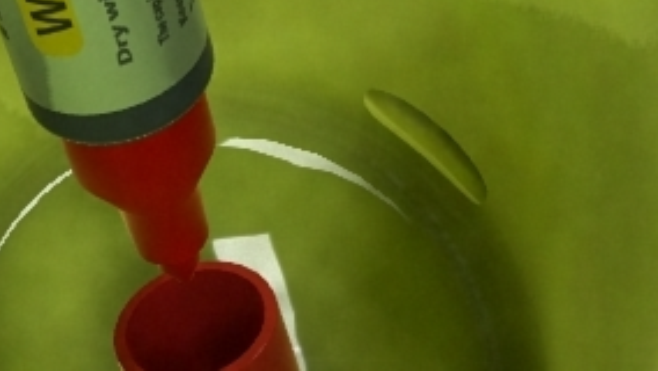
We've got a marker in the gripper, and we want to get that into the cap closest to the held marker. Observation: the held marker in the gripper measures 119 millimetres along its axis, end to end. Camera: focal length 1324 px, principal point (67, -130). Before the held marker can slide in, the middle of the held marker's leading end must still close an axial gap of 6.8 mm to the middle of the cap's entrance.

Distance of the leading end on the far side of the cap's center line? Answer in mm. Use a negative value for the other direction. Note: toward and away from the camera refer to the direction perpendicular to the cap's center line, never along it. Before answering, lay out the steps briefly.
Leading end at (185, 279), cap at (194, 321)
Gap along the axis ≈ 6.8 mm
Pushed straight in, it lands at (204, 328)
Its miss has a component of 10.1 px to the near side
Scale that way ≈ 6.84 px/mm
Offset = 10.1 / 6.84 = 1.5 mm
Final answer: -1.5
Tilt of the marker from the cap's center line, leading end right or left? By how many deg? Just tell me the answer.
Left, 2°
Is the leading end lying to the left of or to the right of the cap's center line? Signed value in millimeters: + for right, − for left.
0.7
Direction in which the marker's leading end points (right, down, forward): [0.27, 0.84, 0.48]
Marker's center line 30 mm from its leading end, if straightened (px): (95, 37)
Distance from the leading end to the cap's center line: 1.6 mm
